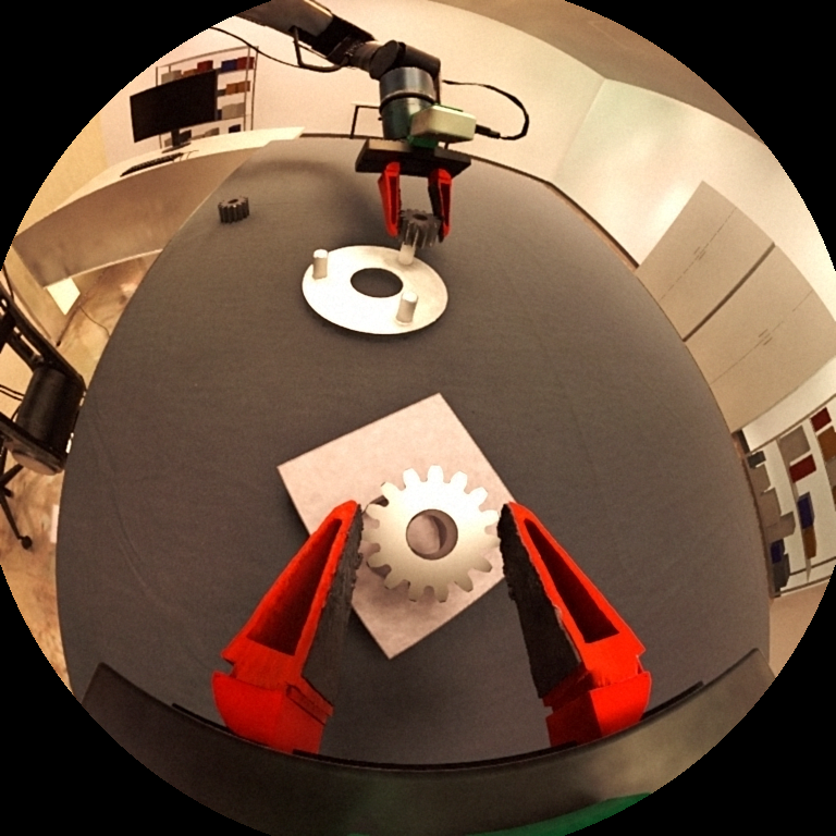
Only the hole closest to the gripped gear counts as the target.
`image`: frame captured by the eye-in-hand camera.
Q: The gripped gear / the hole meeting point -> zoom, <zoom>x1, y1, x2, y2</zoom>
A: <zoom>330, 450, 520, 640</zoom>
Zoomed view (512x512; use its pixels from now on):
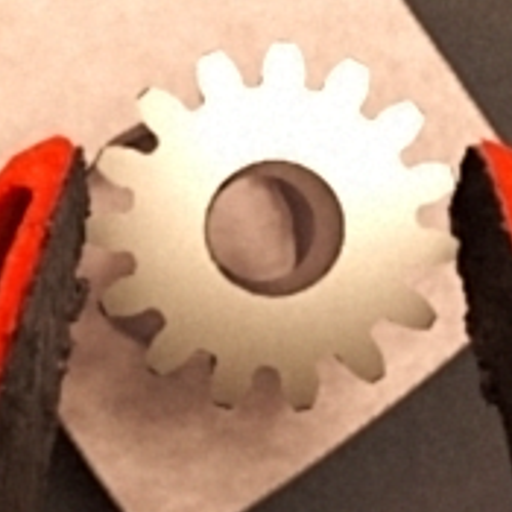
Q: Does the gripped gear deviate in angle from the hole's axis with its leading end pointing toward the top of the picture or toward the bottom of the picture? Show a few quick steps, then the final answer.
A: Leading end at (261, 227)
20 mm back along its center line: (271, 227)
If it were straight, that would be at (305, 206)
The difference has a component of 20.6 px toward the bottom of the picture
At about 8.32 px/mm, that's 20.6 / 8.32 = 2.5 mm
Its back end leans asin(2.5 / 20) = 7° that way, so its leading end points toward the top of the picture
=> Up
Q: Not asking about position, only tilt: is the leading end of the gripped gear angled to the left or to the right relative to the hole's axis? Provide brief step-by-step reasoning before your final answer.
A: Leading end at (261, 227)
20 mm back along its center line: (271, 227)
If it were straight, that would be at (305, 206)
The difference has a component of 32.6 px to the left
At about 8.23 px/mm, that's 32.6 / 8.23 = 4.0 mm
Its back end leans asin(4.0 / 20) = 12° that way, so its leading end points to the right
=> Right
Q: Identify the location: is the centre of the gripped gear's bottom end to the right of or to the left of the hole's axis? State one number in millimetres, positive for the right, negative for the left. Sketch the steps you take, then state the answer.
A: Leading end at (261, 227), hole at (197, 232)
Gap along the axis ≈ 32.4 mm
Pushed straight in, it lands at (213, 249)
Its miss has a component of 16.1 px to the right
Scale that way ≈ 5.57 px/mm
Offset = 16.1 / 5.57 = 2.9 mm
=> 2.9
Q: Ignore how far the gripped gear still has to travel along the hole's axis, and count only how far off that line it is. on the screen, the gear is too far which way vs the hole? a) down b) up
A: a
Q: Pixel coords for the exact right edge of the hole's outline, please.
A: (320, 234)
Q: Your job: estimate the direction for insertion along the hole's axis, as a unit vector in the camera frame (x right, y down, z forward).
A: [-0.23, 0.47, 0.85]
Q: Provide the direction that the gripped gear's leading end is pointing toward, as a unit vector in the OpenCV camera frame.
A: [-0.03, 0.37, 0.93]
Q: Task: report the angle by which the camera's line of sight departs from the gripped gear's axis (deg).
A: 3
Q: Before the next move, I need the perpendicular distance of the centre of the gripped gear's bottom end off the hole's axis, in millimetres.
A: 4.2
